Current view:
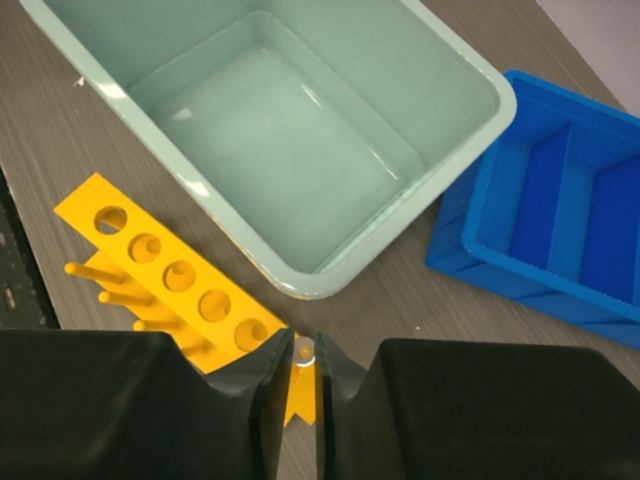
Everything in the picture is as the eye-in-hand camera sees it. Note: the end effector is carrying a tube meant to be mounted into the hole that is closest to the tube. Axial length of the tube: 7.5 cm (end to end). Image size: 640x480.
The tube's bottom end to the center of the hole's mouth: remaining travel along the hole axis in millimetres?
Unclear when looking along the axis: probably 0 to 22 mm. A side view would settle it.

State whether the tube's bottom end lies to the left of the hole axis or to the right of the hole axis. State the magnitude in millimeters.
right, 11.0 mm
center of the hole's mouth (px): (287, 365)

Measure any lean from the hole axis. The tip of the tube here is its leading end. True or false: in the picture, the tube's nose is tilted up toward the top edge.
False

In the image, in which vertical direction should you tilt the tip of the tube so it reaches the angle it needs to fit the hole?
Up

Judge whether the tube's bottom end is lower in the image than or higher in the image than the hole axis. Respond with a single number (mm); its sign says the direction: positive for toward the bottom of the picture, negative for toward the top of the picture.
-9.3

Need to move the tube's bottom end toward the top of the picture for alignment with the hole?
no
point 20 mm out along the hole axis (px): (288, 369)
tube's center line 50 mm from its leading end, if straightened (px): (311, 360)

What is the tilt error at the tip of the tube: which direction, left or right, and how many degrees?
Right, 4°

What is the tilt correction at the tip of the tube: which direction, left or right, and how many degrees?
Left, 4°
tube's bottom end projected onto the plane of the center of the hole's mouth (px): (304, 350)
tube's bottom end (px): (305, 351)
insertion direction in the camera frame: [-0.11, 0.25, 0.96]
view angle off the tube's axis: 1°
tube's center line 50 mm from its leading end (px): (304, 351)
